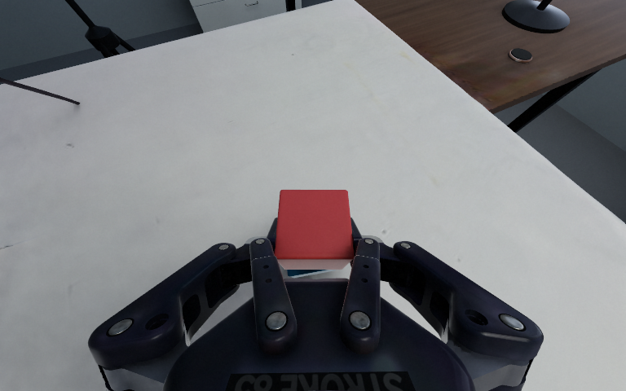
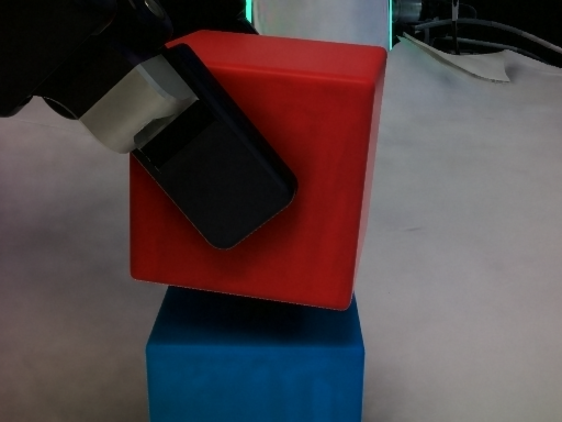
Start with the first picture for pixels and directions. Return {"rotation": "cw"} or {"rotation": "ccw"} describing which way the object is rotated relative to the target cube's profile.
{"rotation": "cw"}

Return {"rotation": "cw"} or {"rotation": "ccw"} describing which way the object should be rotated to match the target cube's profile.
{"rotation": "ccw"}

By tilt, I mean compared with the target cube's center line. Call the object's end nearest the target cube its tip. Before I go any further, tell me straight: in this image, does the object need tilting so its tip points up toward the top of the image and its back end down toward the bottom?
Yes

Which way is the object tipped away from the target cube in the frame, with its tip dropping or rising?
dropping

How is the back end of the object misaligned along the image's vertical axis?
Tilted up

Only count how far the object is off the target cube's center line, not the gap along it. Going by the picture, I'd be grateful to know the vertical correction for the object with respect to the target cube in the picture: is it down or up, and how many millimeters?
Down, 1 mm

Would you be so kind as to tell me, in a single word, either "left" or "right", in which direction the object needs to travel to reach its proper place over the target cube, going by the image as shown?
left

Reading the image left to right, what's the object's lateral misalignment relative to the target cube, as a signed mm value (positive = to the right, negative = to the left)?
+3 mm
